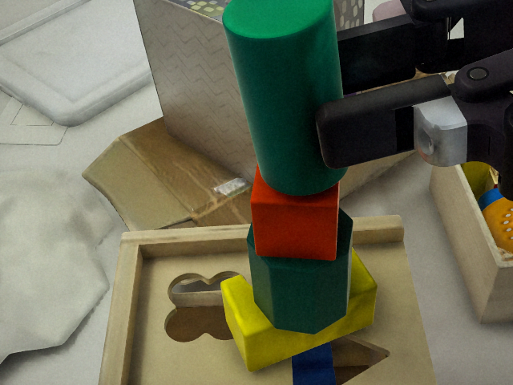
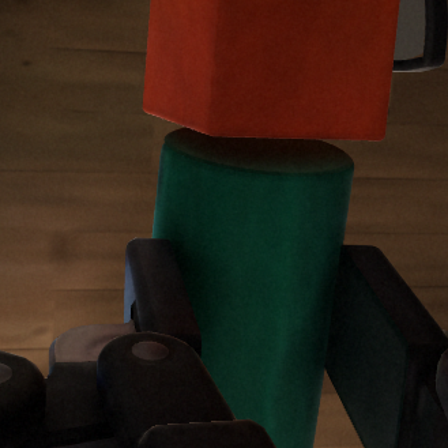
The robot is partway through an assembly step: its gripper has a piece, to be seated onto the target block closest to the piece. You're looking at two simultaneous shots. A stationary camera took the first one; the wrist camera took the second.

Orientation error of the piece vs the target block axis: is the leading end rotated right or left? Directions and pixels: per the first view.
Right
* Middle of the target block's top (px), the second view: (256,127)
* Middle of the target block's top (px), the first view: (297,171)
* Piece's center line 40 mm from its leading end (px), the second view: (229,372)
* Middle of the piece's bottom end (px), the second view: (257,146)
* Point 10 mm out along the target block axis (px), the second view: (250,187)

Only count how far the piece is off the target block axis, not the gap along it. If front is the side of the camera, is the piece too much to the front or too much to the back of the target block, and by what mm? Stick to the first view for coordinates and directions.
Too much to the back, 0.6 mm.

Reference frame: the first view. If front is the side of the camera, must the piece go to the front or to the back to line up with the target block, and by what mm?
To the front, 0.6 mm.
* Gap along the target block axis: 2.8 mm

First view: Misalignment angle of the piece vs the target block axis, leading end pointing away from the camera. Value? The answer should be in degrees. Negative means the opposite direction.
1.1

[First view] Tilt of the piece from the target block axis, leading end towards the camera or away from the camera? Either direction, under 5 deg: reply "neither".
neither
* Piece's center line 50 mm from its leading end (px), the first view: (281,37)
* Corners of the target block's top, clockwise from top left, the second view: (139,113), (296,119), (387,142), (206,136)
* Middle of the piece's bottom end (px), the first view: (304,164)
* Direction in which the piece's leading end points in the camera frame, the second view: [0.07, -0.97, -0.25]
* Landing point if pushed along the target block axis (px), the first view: (305,170)
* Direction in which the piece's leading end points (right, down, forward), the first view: [0.19, 0.68, 0.71]
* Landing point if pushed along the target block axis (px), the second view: (258,129)

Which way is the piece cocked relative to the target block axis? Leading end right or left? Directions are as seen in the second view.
Right
